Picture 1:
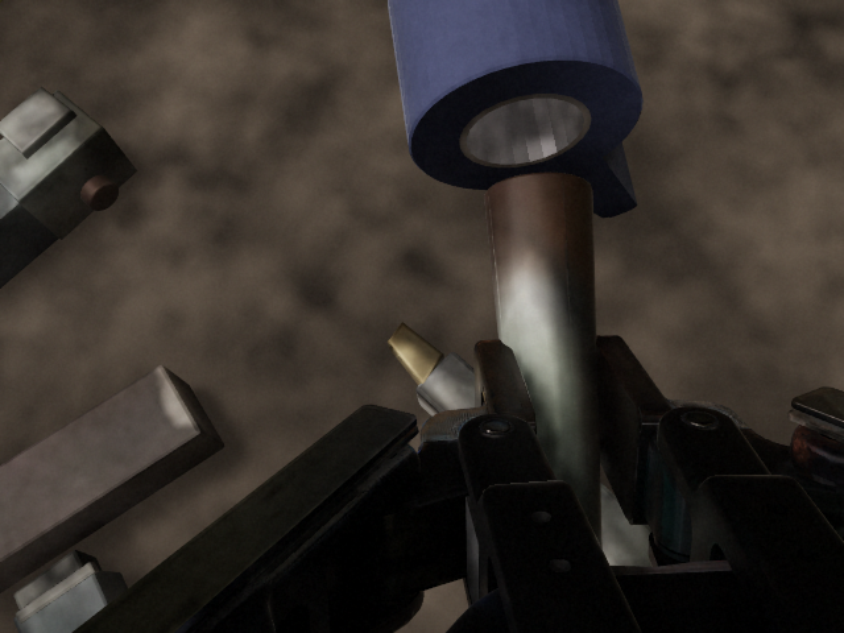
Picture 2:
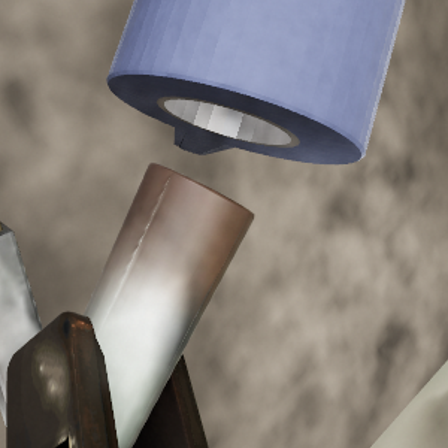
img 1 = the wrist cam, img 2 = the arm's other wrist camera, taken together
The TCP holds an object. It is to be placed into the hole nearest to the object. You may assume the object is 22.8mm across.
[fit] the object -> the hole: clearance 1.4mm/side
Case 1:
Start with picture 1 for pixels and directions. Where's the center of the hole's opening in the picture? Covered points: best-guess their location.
[524, 133]
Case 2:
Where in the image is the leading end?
[537, 192]
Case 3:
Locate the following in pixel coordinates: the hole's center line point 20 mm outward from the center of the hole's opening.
[541, 216]
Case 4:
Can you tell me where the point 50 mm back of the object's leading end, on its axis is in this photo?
[553, 430]
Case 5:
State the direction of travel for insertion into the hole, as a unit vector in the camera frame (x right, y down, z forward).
[-0.13, -0.93, 0.33]
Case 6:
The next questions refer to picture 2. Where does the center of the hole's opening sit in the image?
[225, 123]
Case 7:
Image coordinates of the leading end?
[201, 187]
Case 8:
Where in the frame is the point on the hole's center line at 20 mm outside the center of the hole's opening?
[195, 219]
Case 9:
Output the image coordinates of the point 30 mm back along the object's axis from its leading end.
[132, 328]
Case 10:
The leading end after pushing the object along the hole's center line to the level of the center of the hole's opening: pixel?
[221, 123]
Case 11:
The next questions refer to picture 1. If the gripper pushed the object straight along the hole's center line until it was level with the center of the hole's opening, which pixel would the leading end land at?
[526, 137]
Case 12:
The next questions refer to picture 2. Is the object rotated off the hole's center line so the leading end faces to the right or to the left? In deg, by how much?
right, 9°
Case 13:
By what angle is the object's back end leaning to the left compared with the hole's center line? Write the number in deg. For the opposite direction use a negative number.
9
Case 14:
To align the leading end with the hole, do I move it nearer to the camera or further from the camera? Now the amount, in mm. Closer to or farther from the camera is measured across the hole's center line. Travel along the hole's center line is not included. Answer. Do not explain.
nearer, 1 mm
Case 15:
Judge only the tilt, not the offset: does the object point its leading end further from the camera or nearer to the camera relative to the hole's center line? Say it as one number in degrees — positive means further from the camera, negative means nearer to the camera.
-1
